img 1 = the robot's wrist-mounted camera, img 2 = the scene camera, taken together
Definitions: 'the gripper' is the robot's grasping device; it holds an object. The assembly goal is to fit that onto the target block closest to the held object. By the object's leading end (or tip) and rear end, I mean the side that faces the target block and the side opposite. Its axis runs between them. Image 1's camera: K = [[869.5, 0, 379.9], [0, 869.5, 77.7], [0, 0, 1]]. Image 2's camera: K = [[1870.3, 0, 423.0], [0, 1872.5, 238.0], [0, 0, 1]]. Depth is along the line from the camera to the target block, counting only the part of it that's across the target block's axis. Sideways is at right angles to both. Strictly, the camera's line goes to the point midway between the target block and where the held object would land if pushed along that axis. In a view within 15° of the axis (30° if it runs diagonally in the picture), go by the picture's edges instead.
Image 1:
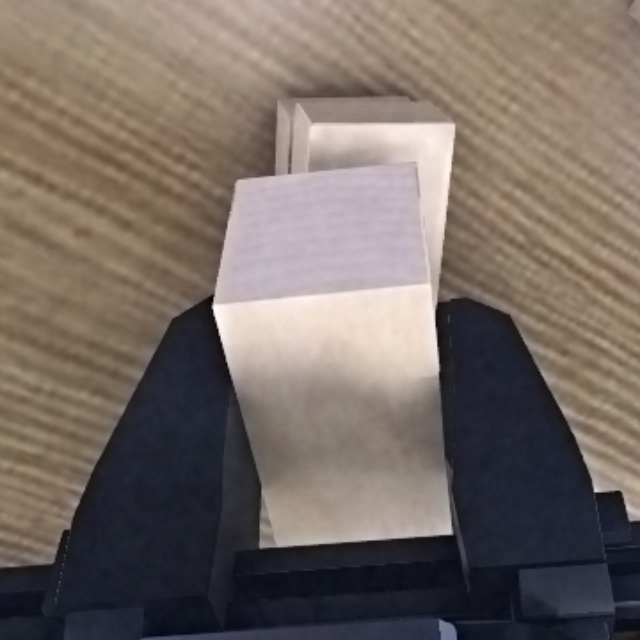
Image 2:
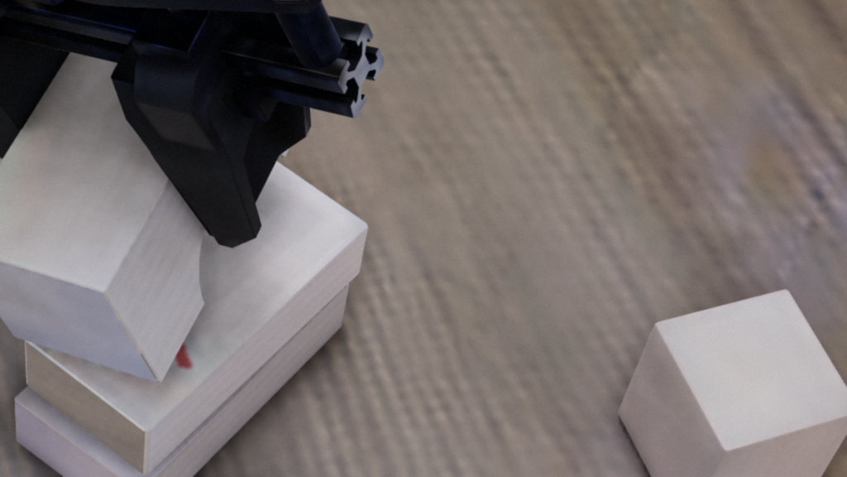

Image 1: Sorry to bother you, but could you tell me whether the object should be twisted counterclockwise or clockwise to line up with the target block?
Clockwise
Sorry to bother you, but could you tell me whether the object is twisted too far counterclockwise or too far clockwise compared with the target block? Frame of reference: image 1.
Counterclockwise
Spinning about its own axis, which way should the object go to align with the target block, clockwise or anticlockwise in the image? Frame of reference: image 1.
It should go clockwise.
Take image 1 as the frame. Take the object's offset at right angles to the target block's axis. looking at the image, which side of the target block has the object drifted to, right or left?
left
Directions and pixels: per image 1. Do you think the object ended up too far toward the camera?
Yes
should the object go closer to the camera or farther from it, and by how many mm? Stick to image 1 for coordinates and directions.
farther from the camera, 3.5 mm
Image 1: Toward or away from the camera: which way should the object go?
Away from the camera
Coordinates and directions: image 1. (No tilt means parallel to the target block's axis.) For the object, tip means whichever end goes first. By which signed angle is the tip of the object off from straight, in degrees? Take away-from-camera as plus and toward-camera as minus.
-8°
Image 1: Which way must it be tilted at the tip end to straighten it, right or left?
left
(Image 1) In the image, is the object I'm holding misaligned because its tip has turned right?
Yes
